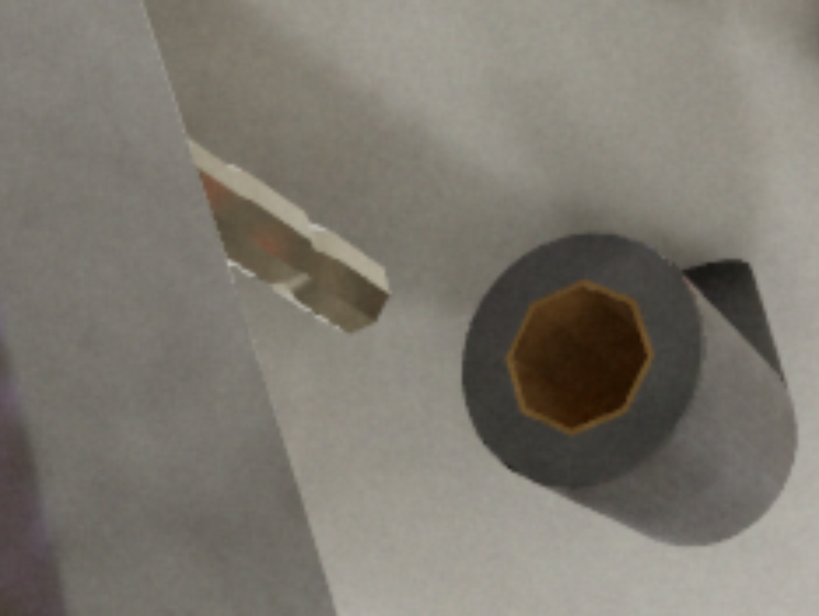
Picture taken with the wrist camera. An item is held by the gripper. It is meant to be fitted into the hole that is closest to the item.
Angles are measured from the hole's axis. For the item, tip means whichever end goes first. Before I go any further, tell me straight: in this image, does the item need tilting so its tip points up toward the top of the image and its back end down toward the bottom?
Yes
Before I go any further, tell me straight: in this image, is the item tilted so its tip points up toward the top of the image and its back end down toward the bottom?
No
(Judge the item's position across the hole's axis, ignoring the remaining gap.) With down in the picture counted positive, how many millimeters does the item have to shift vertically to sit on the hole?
4.8 mm
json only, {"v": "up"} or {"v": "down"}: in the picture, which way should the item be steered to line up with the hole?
{"v": "down"}
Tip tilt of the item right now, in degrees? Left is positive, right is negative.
-3°
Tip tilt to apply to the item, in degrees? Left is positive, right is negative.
+3°
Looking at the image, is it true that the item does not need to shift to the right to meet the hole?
No
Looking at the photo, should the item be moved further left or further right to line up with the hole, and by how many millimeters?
Further right, 13.4 mm
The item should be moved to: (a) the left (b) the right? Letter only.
b
